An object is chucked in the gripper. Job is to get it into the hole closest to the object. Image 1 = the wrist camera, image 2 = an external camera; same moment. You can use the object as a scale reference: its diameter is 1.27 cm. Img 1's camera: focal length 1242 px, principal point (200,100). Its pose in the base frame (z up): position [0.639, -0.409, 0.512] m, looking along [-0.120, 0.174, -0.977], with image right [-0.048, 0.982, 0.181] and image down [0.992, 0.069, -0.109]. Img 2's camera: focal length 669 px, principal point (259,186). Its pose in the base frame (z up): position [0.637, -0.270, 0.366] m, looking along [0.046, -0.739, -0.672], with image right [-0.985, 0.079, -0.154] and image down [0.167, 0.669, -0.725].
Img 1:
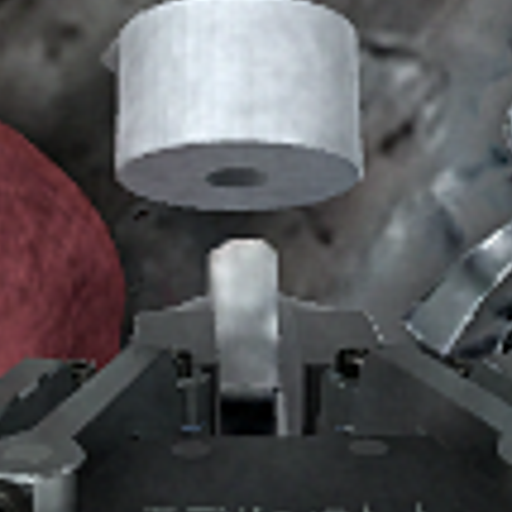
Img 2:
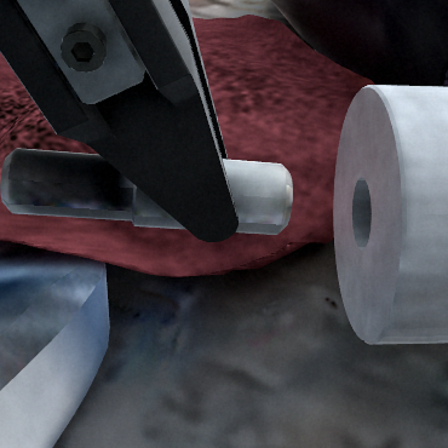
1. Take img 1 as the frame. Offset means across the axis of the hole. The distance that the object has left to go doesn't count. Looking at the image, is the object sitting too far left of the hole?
No
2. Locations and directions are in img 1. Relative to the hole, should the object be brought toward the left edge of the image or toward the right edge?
It should be brought toward the left edge.
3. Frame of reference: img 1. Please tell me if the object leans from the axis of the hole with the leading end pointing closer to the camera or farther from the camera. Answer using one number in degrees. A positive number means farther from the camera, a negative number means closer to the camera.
4.5
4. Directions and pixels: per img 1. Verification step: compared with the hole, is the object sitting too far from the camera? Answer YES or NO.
NO
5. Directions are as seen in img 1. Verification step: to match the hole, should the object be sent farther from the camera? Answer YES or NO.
YES
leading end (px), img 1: (242,247)
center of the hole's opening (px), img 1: (238,178)
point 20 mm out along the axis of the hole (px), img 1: (239,279)
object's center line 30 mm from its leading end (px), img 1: (246,408)
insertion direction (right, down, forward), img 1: [0.00, -0.94, 0.35]
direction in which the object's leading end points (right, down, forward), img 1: [-0.01, -0.91, 0.42]
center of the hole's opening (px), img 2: (361,213)
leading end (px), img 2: (286,199)
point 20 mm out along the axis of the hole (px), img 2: (255,213)
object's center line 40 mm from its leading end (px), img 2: (59,184)
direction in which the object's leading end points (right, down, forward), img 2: [0.98, 0.07, 0.16]
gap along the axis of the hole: 14 mm
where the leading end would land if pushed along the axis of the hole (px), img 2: (364,200)
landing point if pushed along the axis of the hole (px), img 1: (242,173)
